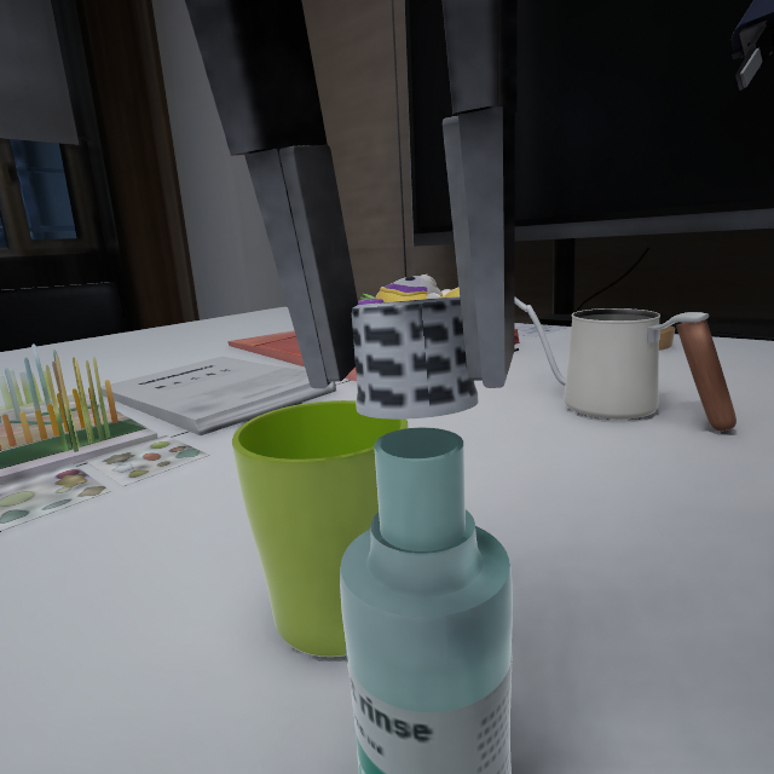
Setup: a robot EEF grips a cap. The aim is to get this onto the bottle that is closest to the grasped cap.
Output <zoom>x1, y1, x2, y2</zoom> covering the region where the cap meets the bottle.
<zoom>320, 270, 550, 500</zoom>
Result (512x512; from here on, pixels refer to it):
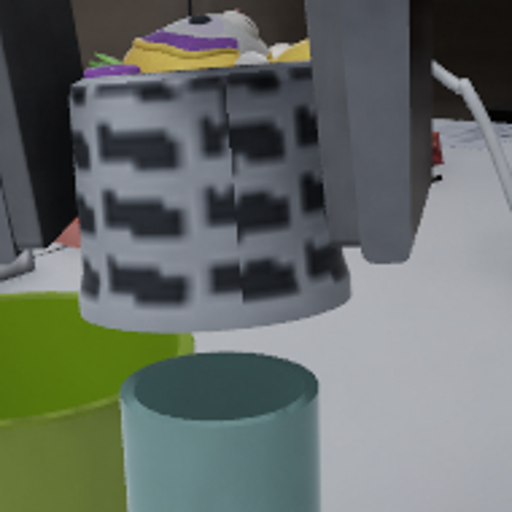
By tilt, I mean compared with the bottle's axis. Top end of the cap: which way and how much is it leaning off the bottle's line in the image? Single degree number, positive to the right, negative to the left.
-2°
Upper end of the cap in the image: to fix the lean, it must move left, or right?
right
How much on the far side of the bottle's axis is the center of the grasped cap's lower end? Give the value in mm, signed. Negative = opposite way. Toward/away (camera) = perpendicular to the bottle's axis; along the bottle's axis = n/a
+3.4
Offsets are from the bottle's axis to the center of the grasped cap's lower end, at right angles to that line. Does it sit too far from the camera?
Yes.
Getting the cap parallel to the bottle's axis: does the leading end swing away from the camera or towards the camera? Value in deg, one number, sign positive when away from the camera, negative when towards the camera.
+6
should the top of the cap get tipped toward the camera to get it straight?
yes
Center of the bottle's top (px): (218, 386)
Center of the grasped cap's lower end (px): (215, 300)
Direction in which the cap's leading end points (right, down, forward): [0.08, 0.98, 0.17]
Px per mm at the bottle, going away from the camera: 3.8
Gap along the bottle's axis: 7.9 mm
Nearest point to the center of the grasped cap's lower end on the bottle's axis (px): (215, 311)
